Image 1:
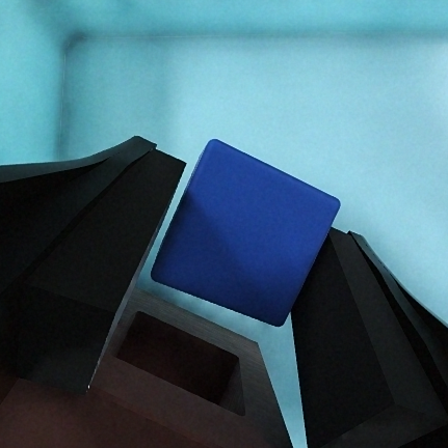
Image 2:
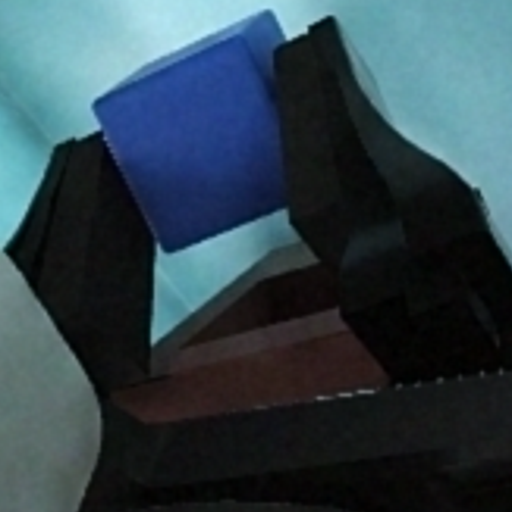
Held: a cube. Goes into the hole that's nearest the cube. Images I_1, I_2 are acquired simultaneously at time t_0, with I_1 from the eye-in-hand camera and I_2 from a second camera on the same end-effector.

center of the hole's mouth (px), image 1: x=180, y=351
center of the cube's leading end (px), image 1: x=211, y=282
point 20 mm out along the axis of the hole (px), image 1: x=210, y=284
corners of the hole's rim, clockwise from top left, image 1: x=88, y=344, x=138, y=310, x=238, y=356, x=246, y=418
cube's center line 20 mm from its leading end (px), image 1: x=240, y=218
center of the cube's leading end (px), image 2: x=256, y=197
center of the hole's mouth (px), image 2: x=294, y=291
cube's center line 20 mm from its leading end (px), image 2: x=214, y=111
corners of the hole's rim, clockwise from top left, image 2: x=176, y=350, x=260, y=279, x=401, y=238, x=338, y=307
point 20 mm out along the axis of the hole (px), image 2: x=258, y=200
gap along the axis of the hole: 21 mm
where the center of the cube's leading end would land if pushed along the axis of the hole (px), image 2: x=294, y=291
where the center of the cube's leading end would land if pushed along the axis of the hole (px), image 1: x=180, y=351
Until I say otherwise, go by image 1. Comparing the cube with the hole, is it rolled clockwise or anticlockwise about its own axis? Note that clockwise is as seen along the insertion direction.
anticlockwise
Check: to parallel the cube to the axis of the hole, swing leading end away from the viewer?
no
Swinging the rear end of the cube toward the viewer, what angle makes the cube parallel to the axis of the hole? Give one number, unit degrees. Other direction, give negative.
-9
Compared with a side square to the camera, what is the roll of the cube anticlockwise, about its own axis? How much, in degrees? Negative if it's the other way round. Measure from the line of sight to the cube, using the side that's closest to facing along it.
13
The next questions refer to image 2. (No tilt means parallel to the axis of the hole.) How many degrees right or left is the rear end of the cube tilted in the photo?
4° left.
